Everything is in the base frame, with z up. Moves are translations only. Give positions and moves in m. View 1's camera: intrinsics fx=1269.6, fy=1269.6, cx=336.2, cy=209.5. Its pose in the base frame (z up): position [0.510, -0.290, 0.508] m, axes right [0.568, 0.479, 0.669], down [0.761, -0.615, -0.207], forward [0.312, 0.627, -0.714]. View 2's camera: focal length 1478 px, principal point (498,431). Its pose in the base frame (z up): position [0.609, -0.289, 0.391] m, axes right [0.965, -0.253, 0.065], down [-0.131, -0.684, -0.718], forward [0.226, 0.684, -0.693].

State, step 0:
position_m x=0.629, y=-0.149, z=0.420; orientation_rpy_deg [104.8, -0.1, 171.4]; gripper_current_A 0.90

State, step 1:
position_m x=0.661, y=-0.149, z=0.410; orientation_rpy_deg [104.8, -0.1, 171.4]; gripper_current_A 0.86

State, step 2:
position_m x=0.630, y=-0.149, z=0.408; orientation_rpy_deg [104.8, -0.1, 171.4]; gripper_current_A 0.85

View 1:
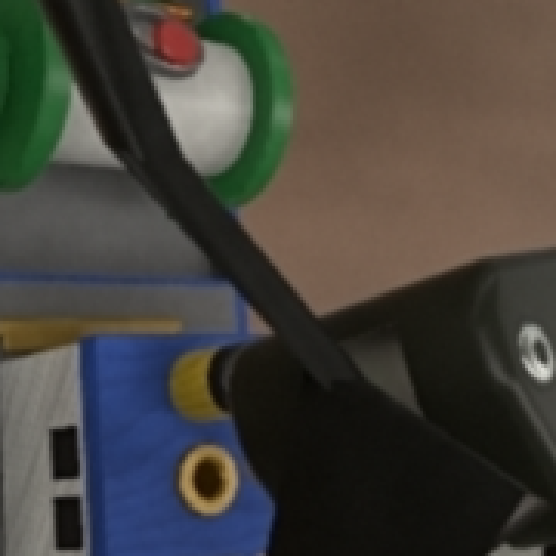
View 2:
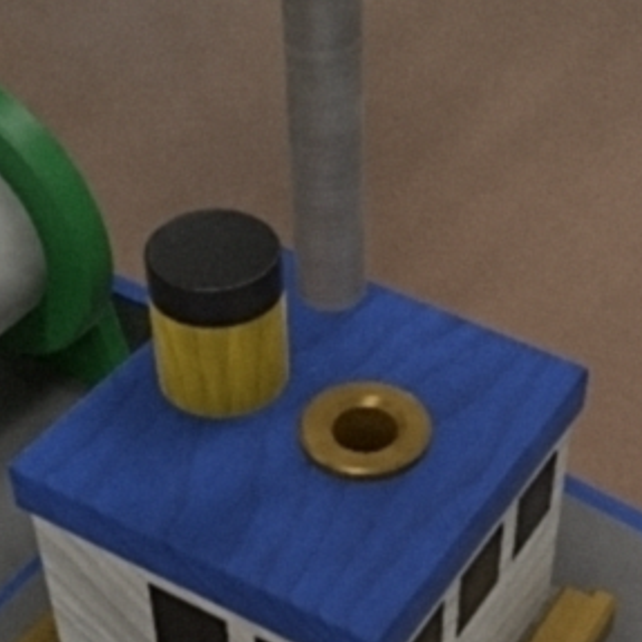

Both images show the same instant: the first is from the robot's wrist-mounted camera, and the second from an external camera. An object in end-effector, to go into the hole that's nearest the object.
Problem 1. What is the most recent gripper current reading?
0.85 A

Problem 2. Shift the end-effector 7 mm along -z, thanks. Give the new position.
x=0.630, y=-0.149, z=0.401
